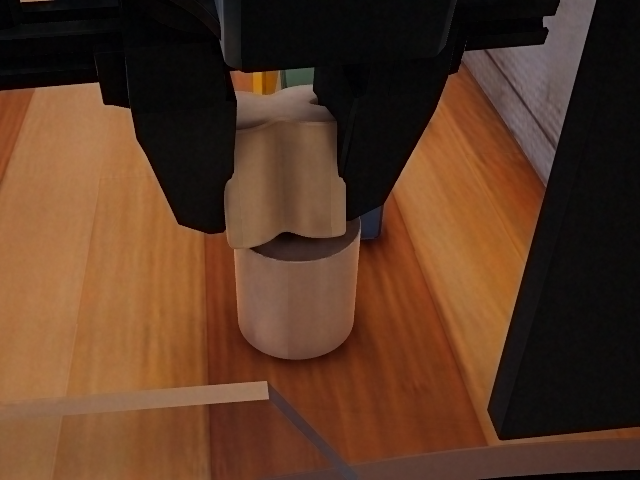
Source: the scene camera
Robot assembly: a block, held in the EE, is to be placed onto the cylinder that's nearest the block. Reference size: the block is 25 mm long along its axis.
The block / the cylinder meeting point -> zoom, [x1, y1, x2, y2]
[130, 60, 440, 370]
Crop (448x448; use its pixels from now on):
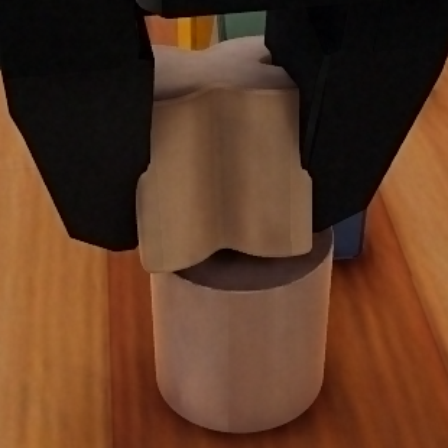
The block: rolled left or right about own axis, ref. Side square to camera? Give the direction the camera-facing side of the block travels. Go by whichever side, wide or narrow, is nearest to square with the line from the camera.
Right
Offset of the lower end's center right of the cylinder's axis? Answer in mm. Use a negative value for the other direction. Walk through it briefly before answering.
Lower end at [216, 227], cylinder at [241, 231]
Gap along the axis ≈ 3.8 mm
Pushed straight on, it lands at [216, 247]
Its miss has a component of 25.1 px left
Scale that way ≈ 6.51 px/mm
Offset = 25.1 / 6.51 = 3.9 mm
Answer: -3.9
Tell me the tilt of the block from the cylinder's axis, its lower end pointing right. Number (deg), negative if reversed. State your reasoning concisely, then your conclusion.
Lower end at [216, 227]
20 mm back along its center line: [210, 100]
If it were straight, that would be at [215, 111]
The difference has a component of 5.9 px left
At about 7.18 px/mm, that's 5.9 / 7.18 = 0.8 mm
Its upper end leans asin(0.8 / 20) = 2° that way, so its lower end points right
Answer: 2
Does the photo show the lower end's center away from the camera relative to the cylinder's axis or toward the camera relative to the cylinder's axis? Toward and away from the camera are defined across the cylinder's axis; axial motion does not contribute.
Toward
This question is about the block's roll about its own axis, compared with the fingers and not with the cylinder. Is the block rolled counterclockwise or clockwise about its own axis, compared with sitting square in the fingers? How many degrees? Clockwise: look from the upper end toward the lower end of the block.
Clockwise, 1°
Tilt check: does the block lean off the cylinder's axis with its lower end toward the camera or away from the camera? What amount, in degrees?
Toward, 10°
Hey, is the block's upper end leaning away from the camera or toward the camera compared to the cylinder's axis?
Away
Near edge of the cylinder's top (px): [241, 291]
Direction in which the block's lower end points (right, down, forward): [0.02, 0.88, 0.48]
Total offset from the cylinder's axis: 5.7 mm
